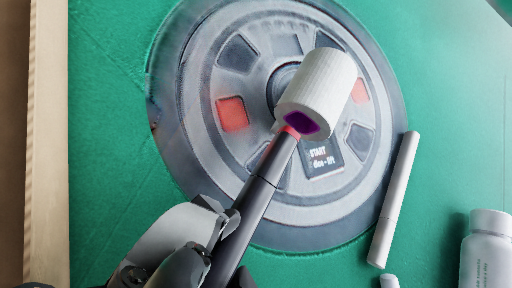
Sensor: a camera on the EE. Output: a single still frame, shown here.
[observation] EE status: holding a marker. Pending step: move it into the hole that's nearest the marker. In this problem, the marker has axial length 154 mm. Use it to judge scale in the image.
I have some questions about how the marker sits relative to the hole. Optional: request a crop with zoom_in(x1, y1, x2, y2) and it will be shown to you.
zoom_in(200, 60, 340, 200)
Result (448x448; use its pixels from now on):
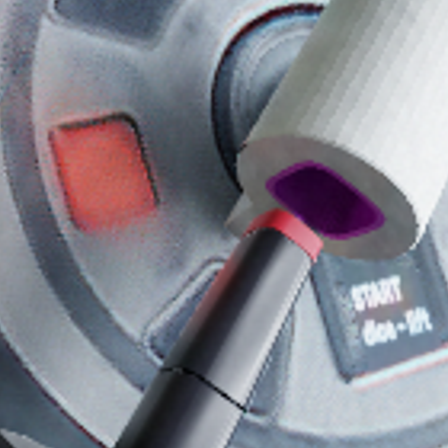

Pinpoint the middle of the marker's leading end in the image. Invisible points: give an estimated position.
(288, 230)

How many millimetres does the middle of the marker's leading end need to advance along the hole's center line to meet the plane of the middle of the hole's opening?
9.9 mm

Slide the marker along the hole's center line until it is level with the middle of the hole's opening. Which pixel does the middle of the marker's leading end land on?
(309, 190)

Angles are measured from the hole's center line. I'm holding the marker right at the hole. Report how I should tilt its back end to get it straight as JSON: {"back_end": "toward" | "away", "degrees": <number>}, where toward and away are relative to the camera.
{"back_end": "away", "degrees": 2}

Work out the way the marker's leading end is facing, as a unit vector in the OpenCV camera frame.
[0.47, -0.79, 0.40]

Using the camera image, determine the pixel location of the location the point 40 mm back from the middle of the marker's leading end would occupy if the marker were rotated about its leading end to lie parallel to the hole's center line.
(190, 411)

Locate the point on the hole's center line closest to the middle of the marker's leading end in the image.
(302, 242)

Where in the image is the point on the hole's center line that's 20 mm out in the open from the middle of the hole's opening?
(280, 284)

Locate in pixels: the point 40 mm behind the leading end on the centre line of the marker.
(191, 409)

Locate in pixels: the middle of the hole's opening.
(323, 202)
